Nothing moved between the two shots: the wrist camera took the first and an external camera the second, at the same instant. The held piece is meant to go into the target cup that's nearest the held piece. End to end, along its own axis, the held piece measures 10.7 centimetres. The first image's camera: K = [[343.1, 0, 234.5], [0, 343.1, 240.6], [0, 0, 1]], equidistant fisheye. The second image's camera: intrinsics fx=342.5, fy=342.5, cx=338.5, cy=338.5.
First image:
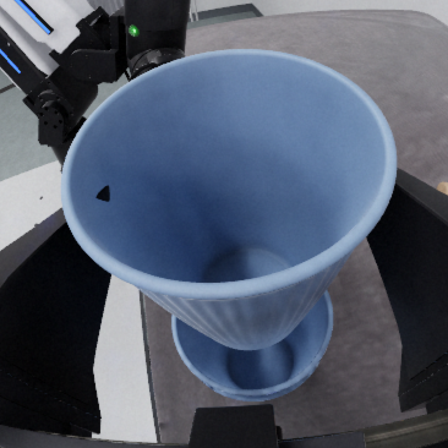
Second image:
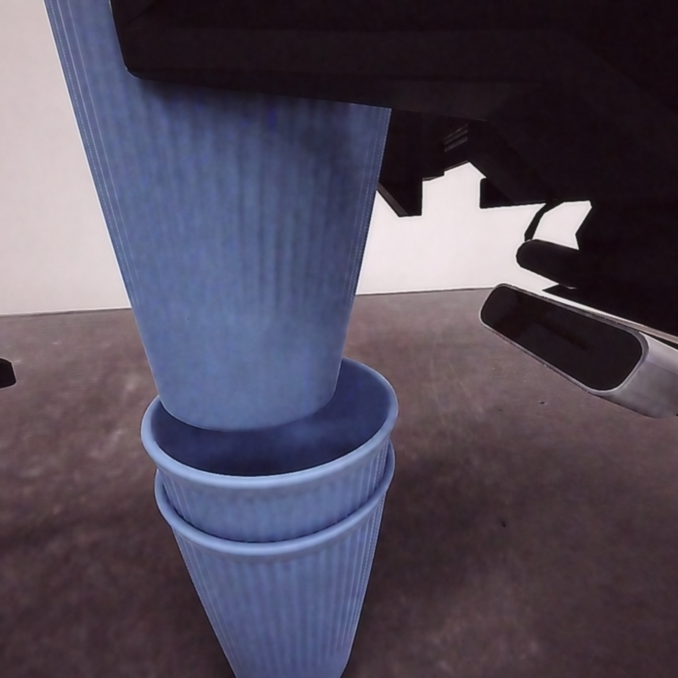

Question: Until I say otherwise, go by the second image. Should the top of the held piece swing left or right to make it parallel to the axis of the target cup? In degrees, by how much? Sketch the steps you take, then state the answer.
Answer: Bottom at (253, 385)
50 mm back along its center line: (248, 230)
If it were straight, that would be at (238, 230)
The difference has a component of 10.3 px right
At about 3.58 px/mm, that's 10.3 / 3.58 = 2.9 mm
Its top leans asin(2.9 / 50) = 3° that way, so its bottom points left
So: 3° left

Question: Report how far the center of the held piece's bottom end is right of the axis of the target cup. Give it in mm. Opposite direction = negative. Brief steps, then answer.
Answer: Bottom at (253, 385), target cup at (276, 394)
Gap along the axis ≈ 4.2 mm
Pushed straight in, it lands at (254, 396)
Its miss has a component of 22.7 px left
Scale that way ≈ 2.99 px/mm
Offset = 22.7 / 2.99 = 7.6 mm
So: -7.6

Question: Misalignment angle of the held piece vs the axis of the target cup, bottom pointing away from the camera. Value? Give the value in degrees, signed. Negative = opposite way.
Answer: 0
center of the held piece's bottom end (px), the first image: (249, 296)
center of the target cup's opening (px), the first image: (251, 313)
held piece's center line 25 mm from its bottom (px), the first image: (245, 275)
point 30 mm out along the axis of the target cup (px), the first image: (246, 287)
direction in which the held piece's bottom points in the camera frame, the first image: [0.10, 0.50, 0.86]
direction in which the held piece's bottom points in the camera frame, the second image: [-0.06, 0.94, 0.33]
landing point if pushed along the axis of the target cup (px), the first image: (249, 299)

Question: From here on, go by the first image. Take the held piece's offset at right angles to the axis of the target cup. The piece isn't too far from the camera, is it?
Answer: Yes, it is.
